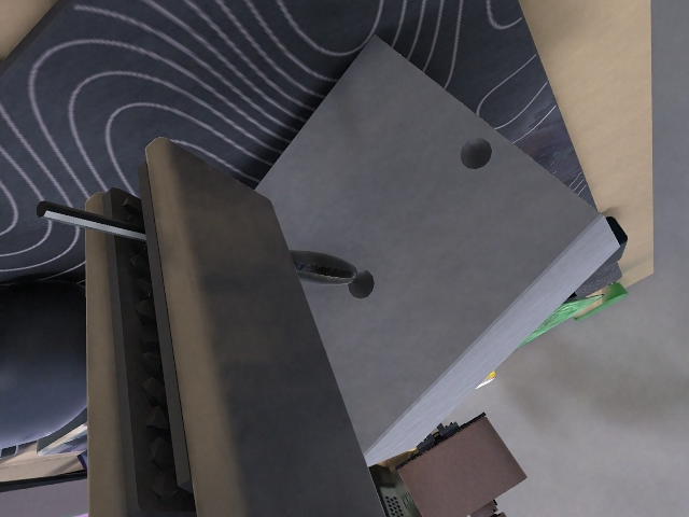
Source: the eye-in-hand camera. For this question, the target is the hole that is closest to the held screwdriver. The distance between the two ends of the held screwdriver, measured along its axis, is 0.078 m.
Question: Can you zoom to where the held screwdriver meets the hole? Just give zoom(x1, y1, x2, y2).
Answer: zoom(240, 210, 420, 390)
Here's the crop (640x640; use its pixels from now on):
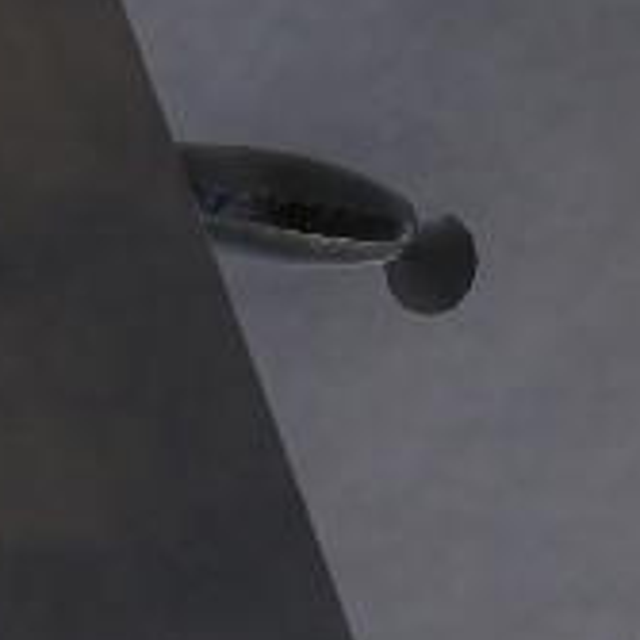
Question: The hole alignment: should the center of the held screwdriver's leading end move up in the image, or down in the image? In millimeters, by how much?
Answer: down, 1.9 mm
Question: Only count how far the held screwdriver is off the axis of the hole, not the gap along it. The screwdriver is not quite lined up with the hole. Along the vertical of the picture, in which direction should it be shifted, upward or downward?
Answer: Downward
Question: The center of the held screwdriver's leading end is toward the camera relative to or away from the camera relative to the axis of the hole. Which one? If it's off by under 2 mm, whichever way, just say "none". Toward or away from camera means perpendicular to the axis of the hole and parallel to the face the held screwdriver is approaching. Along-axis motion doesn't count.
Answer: toward
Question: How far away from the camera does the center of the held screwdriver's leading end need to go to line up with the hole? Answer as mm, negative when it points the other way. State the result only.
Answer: 3.0
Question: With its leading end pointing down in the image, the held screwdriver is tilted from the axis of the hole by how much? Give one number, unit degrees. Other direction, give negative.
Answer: -0.7
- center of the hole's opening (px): (430, 262)
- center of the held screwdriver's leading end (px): (385, 226)
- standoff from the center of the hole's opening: 12.7 mm
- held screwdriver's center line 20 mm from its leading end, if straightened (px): (220, 190)
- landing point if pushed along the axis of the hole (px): (470, 244)
